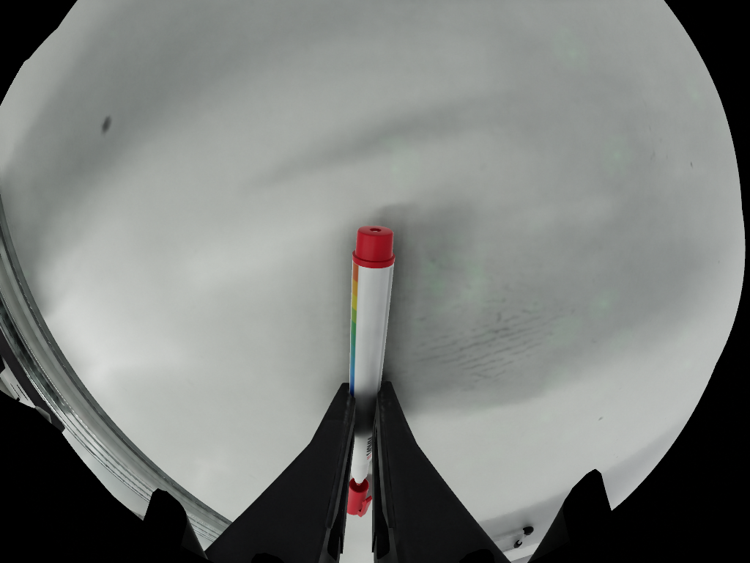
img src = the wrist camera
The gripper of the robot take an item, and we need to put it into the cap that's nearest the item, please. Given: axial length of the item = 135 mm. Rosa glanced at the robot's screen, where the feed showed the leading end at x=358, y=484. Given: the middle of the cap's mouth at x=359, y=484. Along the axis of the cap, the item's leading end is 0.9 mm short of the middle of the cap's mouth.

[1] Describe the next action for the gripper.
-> Tilt the item's rear end 4 deg right and 2 deg to the far side, pivoting on its leading end. Then slide it straight in.
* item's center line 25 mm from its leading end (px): x=359, y=465
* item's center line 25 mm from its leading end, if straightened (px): x=363, y=464
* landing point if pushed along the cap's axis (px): x=358, y=485
